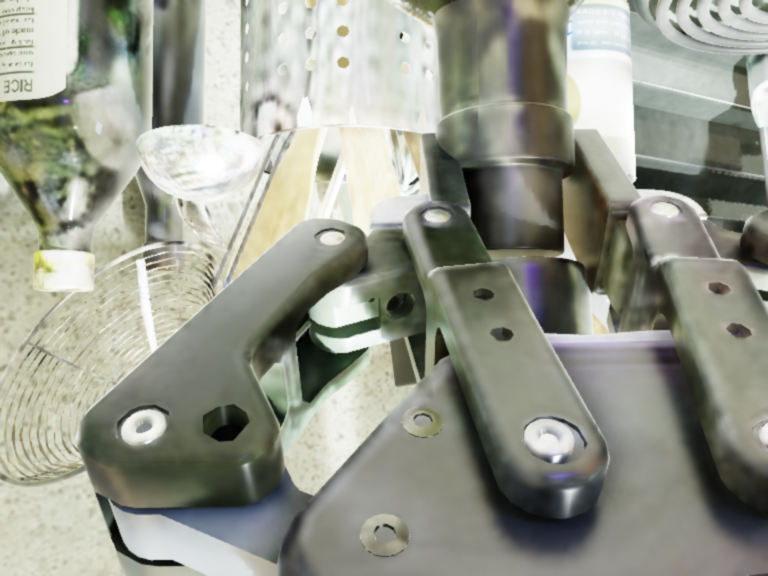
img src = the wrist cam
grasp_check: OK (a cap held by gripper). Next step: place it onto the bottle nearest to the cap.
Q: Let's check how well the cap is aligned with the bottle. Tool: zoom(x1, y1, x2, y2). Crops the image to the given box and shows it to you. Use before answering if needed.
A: zoom(400, 160, 640, 400)
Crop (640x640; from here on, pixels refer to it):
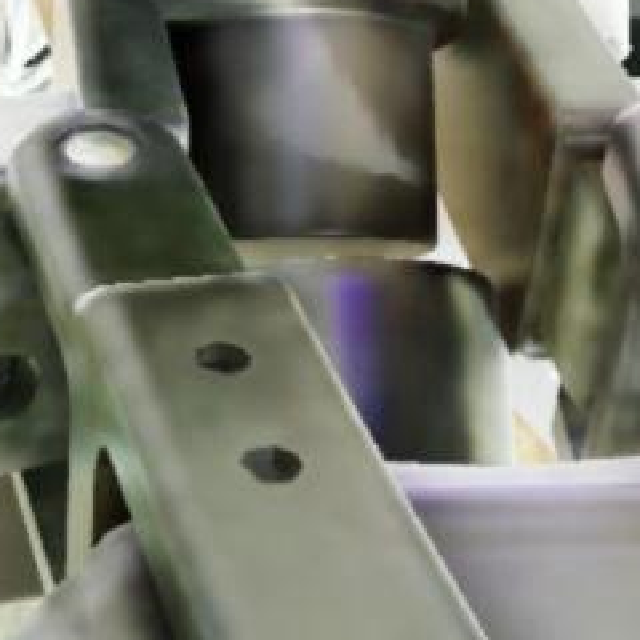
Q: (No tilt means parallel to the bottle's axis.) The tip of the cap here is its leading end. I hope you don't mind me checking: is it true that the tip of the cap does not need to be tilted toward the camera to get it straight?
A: No
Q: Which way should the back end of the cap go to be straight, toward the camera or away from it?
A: Away from the camera, by 7°.
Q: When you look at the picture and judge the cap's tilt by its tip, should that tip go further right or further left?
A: The tip should go further right.
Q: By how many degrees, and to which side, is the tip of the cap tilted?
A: 2° to the left
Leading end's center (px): [311, 298]
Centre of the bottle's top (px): [285, 256]
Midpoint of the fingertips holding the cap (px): [277, 20]
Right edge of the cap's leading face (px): [499, 287]
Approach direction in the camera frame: [-0.01, -1.00, 0.08]
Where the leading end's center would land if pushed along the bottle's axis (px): [309, 255]
